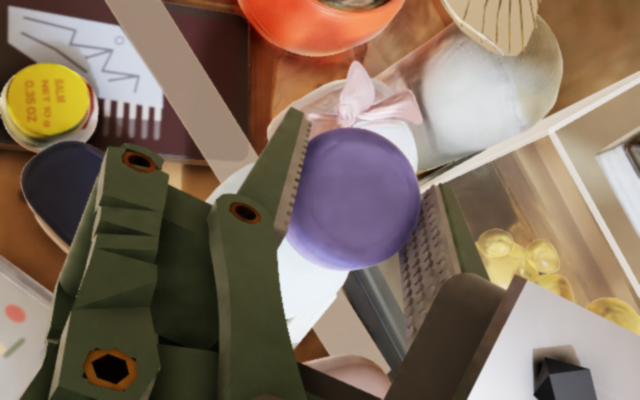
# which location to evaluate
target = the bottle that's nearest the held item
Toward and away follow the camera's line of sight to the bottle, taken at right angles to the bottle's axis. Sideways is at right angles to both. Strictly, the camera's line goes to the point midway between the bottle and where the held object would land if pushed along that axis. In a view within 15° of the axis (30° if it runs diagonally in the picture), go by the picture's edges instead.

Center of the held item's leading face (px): (341, 203)
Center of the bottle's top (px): (319, 214)
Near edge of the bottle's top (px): (275, 239)
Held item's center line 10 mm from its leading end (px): (350, 197)
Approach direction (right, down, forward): [-0.35, 0.22, 0.91]
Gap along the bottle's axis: 28.8 mm
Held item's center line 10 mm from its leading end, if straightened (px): (354, 196)
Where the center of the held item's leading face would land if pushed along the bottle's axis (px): (310, 221)
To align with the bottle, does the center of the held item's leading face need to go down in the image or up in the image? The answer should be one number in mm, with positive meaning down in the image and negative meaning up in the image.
-0.3
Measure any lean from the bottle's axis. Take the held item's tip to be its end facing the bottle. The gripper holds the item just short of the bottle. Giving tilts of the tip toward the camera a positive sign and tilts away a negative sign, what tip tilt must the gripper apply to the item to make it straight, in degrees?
+7°
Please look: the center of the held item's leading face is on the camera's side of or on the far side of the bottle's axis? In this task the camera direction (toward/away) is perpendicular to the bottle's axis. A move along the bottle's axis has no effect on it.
Camera's side
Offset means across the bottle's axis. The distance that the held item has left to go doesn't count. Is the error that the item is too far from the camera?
No
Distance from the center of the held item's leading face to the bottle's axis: 4.3 mm
